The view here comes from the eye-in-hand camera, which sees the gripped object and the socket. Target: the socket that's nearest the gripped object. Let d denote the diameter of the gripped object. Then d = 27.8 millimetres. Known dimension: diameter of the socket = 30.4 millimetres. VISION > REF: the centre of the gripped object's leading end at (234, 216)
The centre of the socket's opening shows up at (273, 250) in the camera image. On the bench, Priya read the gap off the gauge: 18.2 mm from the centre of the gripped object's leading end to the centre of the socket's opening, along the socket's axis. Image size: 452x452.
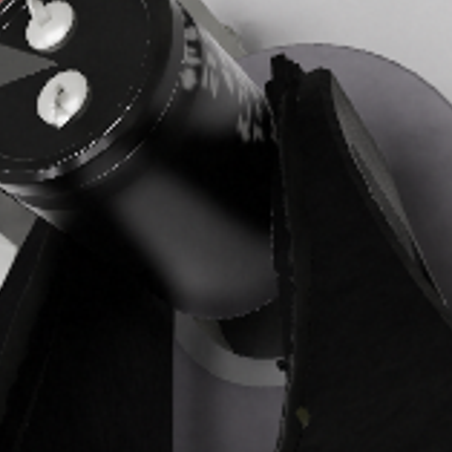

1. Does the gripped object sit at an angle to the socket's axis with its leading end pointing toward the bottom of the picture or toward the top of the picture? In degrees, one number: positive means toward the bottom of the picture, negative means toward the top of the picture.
2
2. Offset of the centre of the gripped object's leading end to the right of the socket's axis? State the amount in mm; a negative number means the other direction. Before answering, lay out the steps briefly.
Leading end at (234, 216), socket at (273, 250)
Gap along the axis ≈ 18.2 mm
Pushed straight in, it lands at (284, 260)
Its miss has a component of 10.8 px to the right
Scale that way ≈ 6.41 px/mm
Offset = 10.8 / 6.41 = 1.7 mm
=> 1.7
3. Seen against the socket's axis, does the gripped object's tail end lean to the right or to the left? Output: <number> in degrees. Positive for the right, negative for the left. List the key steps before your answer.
Leading end at (234, 216)
30 mm back along its center line: (120, 116)
If it were straight, that would be at (128, 124)
The difference has a component of 9.3 px to the left
At about 7.84 px/mm, that's 9.3 / 7.84 = 1.2 mm
Its tail end leans asin(1.2 / 30) = 2° that way, so its leading end points to the right
=> -2
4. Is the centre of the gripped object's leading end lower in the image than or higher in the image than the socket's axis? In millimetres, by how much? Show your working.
Leading end at (234, 216), socket at (273, 250)
Gap along the axis ≈ 18.2 mm
Pushed straight in, it lands at (284, 260)
Its miss has a component of 11.7 px toward the bottom of the picture
Scale that way ≈ 6.79 px/mm
Offset = 11.7 / 6.79 = 1.7 mm
=> lower, 1.7 mm
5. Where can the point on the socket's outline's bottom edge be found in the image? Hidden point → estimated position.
(275, 358)
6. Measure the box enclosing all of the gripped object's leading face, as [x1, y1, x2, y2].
[143, 120, 330, 322]
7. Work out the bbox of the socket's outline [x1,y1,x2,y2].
[180, 151, 372, 359]
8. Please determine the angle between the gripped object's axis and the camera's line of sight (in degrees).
35°
